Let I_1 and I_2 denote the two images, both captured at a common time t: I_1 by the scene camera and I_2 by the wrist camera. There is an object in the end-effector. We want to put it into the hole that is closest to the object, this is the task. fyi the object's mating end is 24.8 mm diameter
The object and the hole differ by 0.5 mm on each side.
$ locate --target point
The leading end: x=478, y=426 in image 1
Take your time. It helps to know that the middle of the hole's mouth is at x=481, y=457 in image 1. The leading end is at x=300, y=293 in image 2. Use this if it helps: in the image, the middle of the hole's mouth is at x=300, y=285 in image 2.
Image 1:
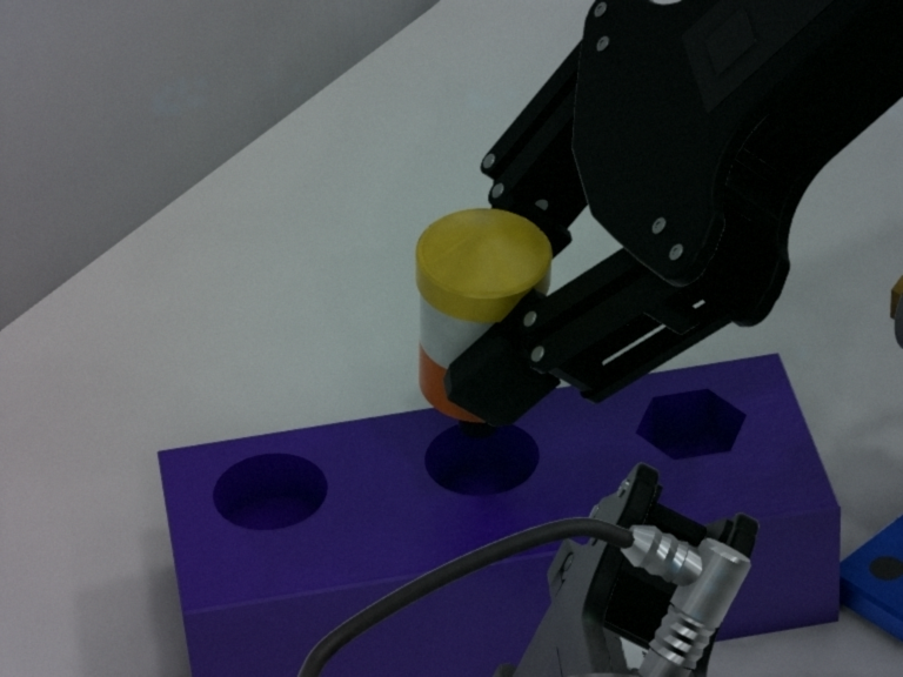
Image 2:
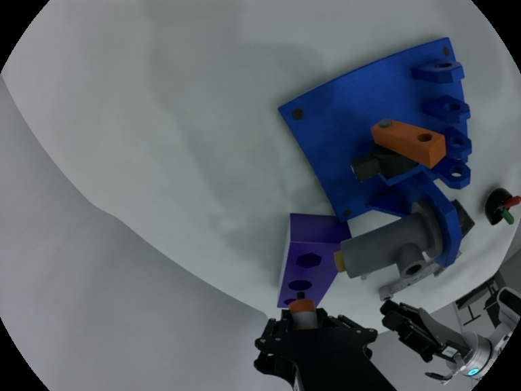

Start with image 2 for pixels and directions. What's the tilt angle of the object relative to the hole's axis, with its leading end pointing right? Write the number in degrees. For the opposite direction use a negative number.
-4.8
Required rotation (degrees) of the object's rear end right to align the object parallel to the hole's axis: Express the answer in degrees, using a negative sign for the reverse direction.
-4.8
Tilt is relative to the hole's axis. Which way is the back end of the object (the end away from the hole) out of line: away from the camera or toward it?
Toward it
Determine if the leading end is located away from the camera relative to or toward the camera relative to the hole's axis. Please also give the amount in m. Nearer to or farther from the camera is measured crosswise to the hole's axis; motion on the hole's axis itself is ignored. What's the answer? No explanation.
Away, 0.0004 m
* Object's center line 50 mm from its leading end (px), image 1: x=483, y=257
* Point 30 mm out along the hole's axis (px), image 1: x=474, y=354
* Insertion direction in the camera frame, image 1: [0.06, 0.77, 0.63]
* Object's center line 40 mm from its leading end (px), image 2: x=303, y=327
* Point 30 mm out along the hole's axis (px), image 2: x=300, y=310
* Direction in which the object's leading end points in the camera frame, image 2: [0.03, -0.54, 0.84]
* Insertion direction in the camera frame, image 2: [0.11, -0.59, 0.80]
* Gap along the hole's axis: 0.0094 m
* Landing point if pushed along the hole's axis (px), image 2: x=300, y=285
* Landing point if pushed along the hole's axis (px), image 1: x=480, y=458
